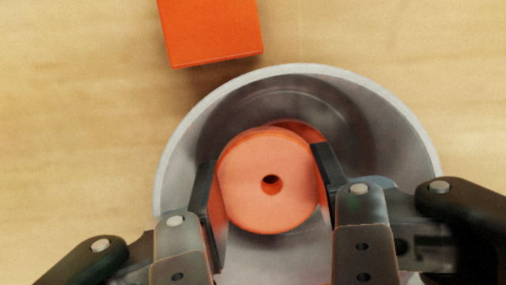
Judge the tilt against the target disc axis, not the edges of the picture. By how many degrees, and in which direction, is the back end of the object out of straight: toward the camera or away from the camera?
3°, away from the camera
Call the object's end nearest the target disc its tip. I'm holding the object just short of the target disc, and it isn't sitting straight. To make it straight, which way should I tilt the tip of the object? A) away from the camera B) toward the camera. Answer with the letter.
A
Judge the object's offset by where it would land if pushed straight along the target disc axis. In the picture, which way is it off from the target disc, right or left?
left
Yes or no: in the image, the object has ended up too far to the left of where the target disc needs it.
Yes
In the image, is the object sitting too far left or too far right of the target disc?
Left
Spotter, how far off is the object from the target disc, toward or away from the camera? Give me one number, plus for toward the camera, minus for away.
+4 mm
